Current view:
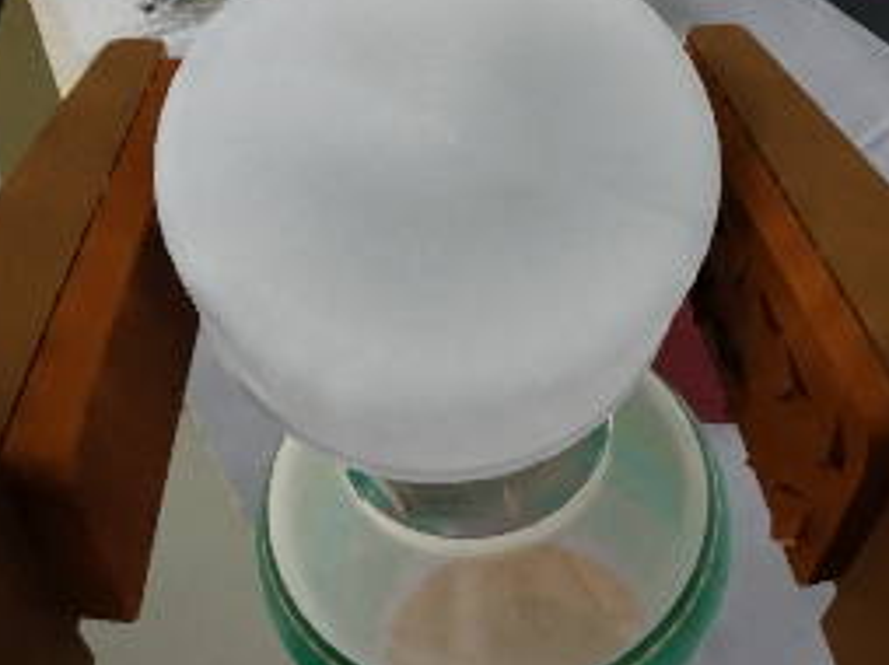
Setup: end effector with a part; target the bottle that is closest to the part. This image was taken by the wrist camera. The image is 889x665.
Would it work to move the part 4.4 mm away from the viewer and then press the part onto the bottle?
No. Tilt the part's upper end 4° to the left and 12° away from the viewer, pivoting on its bottom. Then make that move, and push it straight on.

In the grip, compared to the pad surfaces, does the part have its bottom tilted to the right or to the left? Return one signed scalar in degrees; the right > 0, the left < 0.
0
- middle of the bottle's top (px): (461, 372)
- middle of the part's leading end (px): (436, 251)
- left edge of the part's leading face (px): (198, 275)
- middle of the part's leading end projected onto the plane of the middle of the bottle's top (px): (465, 415)
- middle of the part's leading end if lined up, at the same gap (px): (431, 197)
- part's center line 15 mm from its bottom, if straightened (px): (409, 92)
